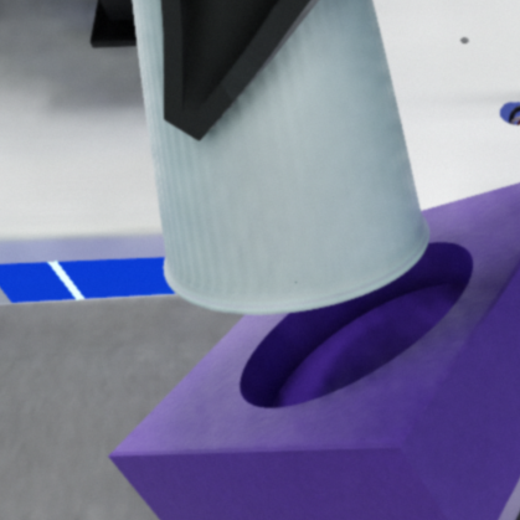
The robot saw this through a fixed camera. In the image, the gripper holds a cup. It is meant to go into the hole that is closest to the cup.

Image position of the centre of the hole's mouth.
[353, 318]
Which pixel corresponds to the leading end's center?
[297, 247]
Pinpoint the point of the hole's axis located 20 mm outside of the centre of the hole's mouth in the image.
[322, 270]
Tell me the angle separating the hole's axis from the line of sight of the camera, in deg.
69°
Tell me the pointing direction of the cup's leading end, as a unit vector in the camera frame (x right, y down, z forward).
[0.13, 0.87, 0.48]
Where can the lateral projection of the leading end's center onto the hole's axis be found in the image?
[301, 237]
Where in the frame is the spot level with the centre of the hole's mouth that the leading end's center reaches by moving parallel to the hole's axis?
[350, 328]
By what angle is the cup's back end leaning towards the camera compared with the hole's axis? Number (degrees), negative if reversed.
+13
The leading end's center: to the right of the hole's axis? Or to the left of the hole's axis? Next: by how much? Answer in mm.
left, 2.7 mm
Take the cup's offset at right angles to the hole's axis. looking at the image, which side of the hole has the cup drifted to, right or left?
left
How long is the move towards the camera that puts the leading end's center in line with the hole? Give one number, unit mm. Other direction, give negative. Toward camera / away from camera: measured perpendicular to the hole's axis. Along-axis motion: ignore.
-6.9
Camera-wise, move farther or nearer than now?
Farther
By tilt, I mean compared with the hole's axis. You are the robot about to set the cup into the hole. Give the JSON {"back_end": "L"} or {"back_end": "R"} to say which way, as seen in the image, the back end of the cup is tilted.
{"back_end": "R"}
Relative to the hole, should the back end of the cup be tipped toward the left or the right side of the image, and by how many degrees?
Toward the left side, 21 degrees
